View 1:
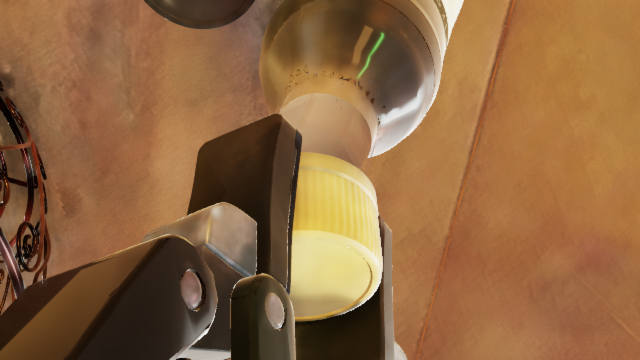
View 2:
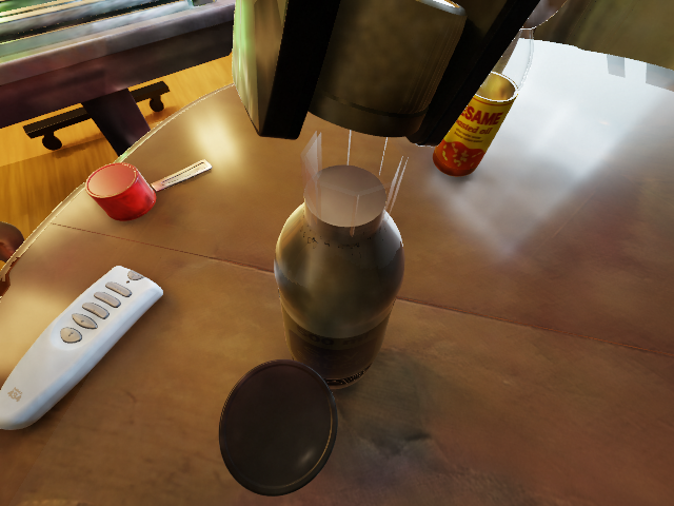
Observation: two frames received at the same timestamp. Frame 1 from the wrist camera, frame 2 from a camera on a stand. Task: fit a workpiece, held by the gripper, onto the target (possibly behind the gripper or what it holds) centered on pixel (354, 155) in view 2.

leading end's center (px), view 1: [299, 205]
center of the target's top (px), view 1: [308, 175]
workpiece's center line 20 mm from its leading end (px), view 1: [300, 281]
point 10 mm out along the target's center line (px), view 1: [299, 200]
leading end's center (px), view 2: [350, 96]
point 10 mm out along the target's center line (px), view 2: [358, 120]
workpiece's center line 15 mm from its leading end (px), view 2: [375, 12]
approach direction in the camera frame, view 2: [-0.04, 0.52, 0.85]
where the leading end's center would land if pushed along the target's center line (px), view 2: [346, 151]
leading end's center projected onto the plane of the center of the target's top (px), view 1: [312, 168]
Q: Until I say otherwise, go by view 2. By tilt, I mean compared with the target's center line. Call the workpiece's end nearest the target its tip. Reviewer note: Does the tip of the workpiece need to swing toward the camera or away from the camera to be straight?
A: The tip needs to swing 12.5° away from the camera.
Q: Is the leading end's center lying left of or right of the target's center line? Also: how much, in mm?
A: left, 2.3 mm
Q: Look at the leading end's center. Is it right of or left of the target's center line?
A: left
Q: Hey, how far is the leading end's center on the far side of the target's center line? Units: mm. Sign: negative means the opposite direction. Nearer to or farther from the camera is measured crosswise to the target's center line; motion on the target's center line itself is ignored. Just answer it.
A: 1.1
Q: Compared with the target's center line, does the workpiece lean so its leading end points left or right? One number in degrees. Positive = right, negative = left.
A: -13.2
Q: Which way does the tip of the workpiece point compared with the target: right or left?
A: Left
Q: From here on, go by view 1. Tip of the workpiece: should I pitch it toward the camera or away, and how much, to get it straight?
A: Away, 9.0°
